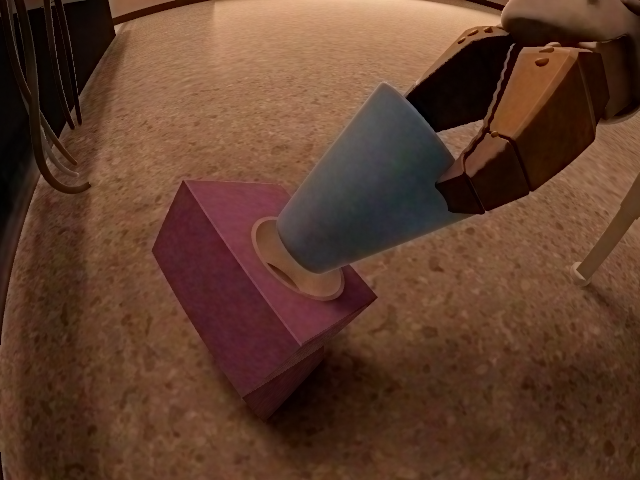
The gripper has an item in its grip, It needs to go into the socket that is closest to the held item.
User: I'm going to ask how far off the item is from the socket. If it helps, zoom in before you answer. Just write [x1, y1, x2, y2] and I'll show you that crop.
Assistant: [170, 70, 510, 410]
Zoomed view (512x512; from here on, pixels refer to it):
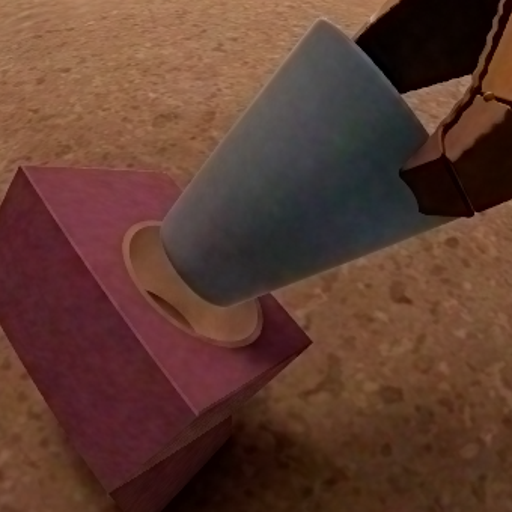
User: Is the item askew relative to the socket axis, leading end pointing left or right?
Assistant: left
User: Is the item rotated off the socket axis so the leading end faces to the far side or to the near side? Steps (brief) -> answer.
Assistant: If it were straight, the item would be seen about 61° from end-on
It's seen about 66° from end-on
Its rear end leans 66 - 61 = 5° to the far side, so its leading end points to the near side
So: near side
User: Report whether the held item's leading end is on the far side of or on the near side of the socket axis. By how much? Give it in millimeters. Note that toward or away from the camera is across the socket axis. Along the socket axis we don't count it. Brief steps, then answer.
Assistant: Leading end at (196, 263), socket at (196, 279)
Gap along the axis ≈ 6.9 mm
Pushed straight in, it lands at (186, 275)
Its miss has a component of 3.2 px to the near side
Scale that way ≈ 1.29 px/mm
Offset = 3.2 / 1.29 = 2.5 mm
So: near side, 2.5 mm
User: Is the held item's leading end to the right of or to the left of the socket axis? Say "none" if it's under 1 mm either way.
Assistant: left
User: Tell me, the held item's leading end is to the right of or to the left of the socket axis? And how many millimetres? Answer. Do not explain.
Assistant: left, 3.9 mm
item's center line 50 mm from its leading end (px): (299, 185)
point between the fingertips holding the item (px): (355, 145)
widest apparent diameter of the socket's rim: 153 px
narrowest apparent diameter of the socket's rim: 79 px
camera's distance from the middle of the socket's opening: 19.5 cm
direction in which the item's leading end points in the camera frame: [-0.75, 0.56, 0.35]
